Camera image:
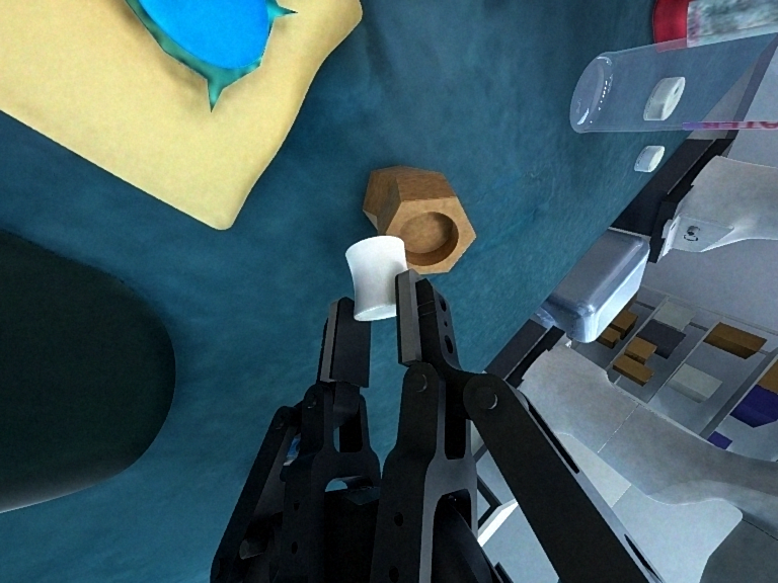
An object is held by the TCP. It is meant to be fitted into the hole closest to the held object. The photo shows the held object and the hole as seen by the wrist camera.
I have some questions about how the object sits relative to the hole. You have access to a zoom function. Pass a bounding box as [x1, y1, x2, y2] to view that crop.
[250, 170, 500, 420]
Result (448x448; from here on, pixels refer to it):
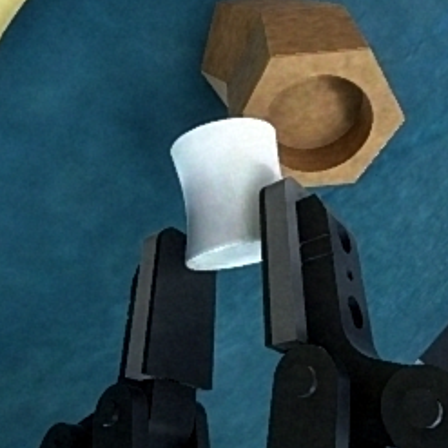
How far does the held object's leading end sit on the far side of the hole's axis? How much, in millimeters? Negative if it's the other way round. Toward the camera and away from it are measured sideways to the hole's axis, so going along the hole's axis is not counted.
-6
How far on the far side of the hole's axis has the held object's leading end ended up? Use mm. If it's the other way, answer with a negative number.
-6
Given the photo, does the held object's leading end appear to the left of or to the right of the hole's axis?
Left
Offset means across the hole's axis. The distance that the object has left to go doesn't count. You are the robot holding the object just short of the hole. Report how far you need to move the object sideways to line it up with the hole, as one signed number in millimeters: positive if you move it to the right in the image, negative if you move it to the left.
+26 mm
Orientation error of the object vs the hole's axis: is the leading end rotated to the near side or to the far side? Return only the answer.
Near side
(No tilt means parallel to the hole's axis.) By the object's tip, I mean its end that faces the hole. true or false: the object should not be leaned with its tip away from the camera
false
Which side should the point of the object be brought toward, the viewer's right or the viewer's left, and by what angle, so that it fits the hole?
The viewer's right, 4°
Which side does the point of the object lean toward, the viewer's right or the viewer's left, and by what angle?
The viewer's left, 4°
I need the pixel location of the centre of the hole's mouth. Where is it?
[317, 127]
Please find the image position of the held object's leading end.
[223, 144]
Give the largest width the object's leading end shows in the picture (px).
106 px
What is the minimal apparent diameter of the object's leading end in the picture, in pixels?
44 px
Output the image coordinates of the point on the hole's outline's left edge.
[262, 137]
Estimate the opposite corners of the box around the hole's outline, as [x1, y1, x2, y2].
[262, 75, 373, 171]
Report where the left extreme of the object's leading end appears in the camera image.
[172, 157]
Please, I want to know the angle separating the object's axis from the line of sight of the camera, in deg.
66°
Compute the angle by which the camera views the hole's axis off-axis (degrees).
33°
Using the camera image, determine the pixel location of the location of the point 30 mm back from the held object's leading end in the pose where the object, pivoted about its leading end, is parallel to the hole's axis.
[225, 220]
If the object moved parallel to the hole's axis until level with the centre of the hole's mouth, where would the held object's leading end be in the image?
[223, 127]
